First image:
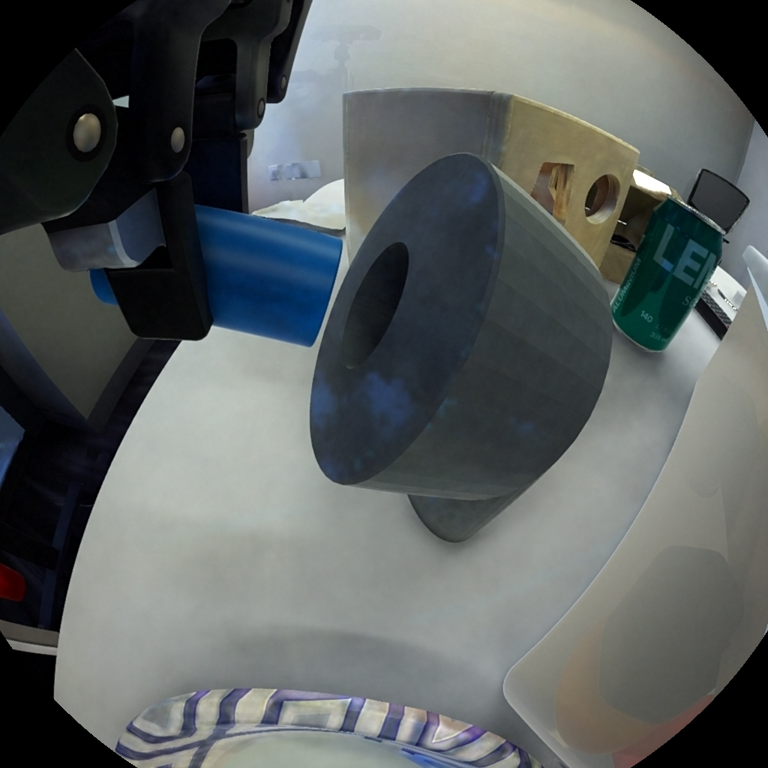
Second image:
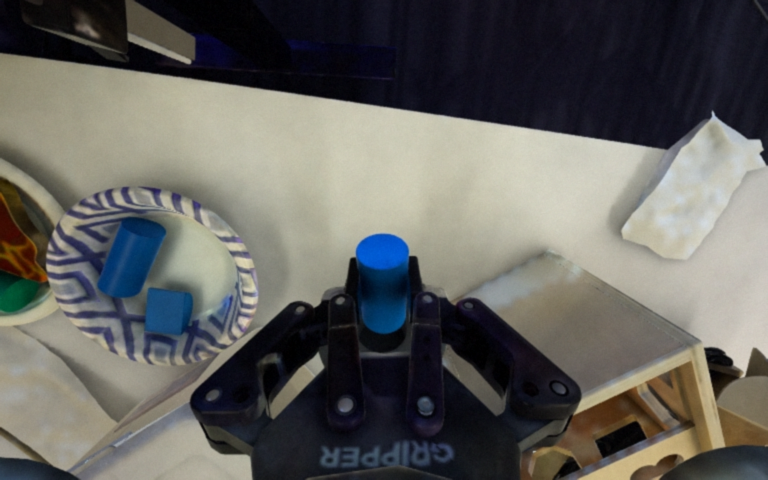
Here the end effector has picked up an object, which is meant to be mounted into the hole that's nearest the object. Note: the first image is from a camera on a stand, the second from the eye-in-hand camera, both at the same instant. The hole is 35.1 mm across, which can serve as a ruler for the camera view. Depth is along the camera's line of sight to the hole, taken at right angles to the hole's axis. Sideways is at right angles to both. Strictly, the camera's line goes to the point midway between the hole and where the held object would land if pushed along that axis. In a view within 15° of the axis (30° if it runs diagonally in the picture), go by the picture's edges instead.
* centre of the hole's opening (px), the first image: [370, 303]
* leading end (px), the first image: [325, 293]
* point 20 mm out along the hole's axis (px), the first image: [297, 274]
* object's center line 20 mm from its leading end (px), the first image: [250, 274]
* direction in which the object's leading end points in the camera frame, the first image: [0.92, 0.20, 0.34]
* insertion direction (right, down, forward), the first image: [0.86, 0.28, 0.43]
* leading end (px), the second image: [384, 314]
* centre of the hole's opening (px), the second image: [381, 327]
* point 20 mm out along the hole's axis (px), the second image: [381, 313]
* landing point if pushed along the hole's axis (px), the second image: [384, 322]
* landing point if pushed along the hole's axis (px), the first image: [363, 308]
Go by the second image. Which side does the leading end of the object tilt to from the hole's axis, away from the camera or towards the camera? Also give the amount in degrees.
7° towards
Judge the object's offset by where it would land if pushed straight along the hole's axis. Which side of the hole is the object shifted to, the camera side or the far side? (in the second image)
The far side, 3.8 mm.
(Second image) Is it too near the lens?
No
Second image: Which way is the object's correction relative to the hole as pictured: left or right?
Left
